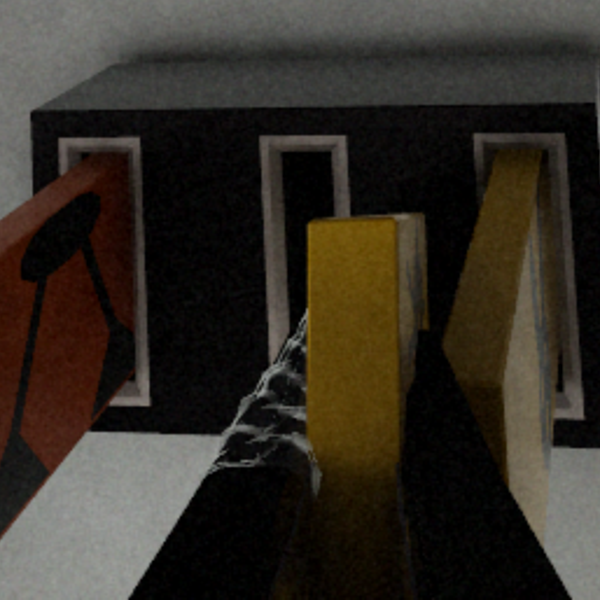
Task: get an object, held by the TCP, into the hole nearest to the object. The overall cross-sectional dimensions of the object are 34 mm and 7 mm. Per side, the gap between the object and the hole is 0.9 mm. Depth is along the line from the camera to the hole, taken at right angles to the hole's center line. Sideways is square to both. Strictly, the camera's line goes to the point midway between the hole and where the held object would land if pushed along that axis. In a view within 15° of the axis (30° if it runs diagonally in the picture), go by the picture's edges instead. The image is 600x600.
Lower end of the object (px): (405,341)
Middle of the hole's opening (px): (309,272)
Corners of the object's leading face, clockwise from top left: (379,214), (424,213), (433,480), (383,481)
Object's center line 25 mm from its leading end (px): (397,362)
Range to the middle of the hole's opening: 19.6 cm
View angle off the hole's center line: 27 deg
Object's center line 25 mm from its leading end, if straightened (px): (369,440)
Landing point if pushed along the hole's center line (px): (413,317)
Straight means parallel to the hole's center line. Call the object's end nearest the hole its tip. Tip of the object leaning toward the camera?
No
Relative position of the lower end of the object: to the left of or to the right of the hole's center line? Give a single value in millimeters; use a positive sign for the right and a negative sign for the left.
17
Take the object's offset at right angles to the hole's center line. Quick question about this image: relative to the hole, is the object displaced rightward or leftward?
It's displaced rightward.
